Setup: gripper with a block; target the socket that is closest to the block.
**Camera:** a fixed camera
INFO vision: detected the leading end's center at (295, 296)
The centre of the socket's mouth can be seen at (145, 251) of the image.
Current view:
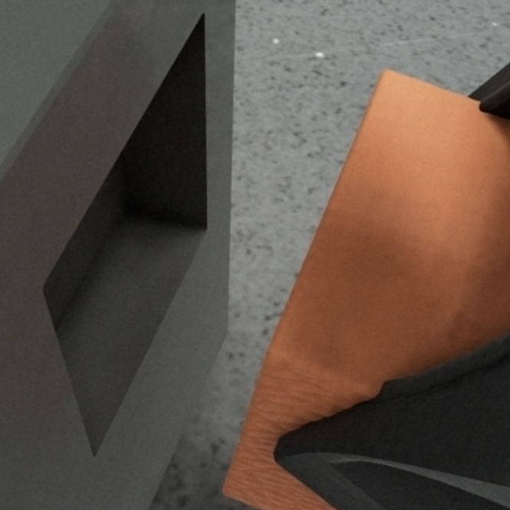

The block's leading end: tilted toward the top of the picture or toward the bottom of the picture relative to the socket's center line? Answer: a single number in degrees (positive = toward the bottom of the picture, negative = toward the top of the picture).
-3.2
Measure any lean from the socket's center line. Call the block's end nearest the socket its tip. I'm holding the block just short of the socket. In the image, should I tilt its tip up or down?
Down
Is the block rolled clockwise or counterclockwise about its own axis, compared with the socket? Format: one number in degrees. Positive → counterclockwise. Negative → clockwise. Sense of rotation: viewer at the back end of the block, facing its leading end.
-0.4
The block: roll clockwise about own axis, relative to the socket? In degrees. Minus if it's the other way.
0.4
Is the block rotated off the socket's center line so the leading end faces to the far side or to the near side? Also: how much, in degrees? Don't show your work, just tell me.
5.1° to the near side
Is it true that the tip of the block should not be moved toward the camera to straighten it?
Yes
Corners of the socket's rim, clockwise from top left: (204, 9), (207, 229), (94, 458), (41, 287)
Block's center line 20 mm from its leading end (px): (396, 334)
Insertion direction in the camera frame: [-0.93, -0.32, 0.20]
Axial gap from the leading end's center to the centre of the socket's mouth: 30.8 mm
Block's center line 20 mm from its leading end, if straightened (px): (399, 329)
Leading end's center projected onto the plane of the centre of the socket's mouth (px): (145, 249)
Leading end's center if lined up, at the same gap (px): (295, 298)
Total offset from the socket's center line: 0.5 mm
